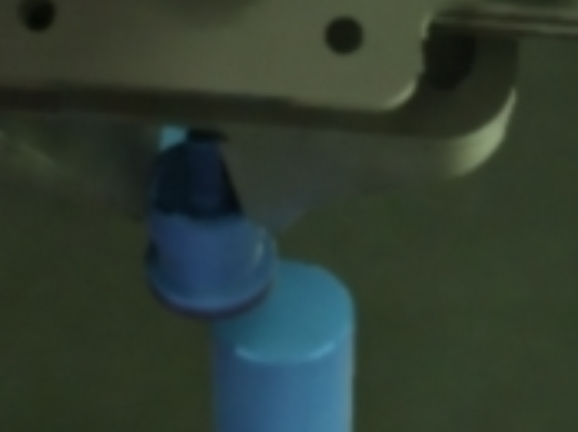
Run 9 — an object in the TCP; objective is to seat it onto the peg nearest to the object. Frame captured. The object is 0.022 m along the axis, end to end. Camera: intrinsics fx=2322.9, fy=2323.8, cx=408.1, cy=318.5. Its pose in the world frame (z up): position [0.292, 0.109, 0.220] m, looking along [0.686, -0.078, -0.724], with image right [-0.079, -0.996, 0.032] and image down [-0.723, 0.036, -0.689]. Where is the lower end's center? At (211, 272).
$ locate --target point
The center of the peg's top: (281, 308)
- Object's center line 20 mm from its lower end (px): (203, 147)
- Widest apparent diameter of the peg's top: 144 px
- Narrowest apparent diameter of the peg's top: 103 px
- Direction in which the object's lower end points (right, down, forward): [-0.03, 0.63, 0.78]
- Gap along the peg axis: 0.47 cm
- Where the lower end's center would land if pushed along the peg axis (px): (212, 302)
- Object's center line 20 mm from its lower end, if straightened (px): (205, 136)
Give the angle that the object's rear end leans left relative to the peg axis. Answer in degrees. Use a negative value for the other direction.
1
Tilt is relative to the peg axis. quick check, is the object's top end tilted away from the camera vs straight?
no
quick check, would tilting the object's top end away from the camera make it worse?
no
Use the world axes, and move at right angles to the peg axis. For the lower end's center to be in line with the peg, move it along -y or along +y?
-y
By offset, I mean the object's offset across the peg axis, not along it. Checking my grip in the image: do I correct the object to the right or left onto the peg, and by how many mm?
Right, 7.6 mm
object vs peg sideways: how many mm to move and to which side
7.6 mm, right
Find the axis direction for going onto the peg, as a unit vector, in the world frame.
[0.00, 0.00, -1.00]
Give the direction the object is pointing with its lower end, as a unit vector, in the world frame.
[0.08, -0.01, -1.00]
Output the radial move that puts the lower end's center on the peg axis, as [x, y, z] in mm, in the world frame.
[-1.2, -7.6, 0.0]
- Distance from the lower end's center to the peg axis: 0.77 cm
